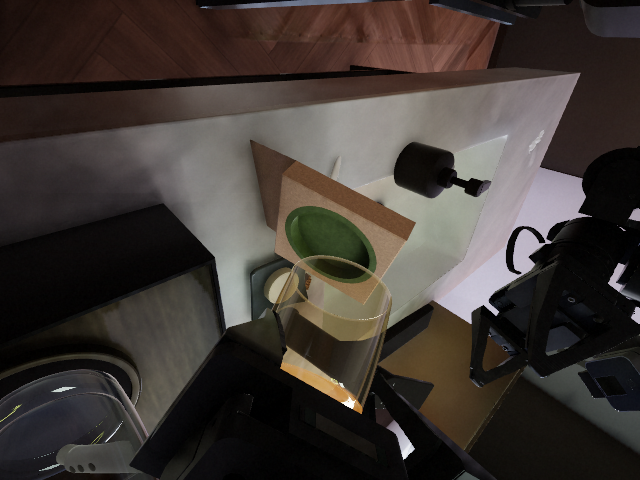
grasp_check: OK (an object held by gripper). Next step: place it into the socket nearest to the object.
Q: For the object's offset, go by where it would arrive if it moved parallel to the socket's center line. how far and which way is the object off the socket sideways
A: 24.5 mm right

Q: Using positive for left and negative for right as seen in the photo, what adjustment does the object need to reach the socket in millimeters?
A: +24.5 mm

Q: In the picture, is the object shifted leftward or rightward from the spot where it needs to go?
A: It's shifted rightward.

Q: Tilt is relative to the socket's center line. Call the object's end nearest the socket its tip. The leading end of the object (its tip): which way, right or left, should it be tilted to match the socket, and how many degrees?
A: Right, 9°

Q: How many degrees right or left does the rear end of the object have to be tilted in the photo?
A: 9° left.

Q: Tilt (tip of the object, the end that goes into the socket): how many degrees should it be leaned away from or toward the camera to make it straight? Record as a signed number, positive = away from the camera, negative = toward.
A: -3°

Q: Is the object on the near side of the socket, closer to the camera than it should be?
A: Yes
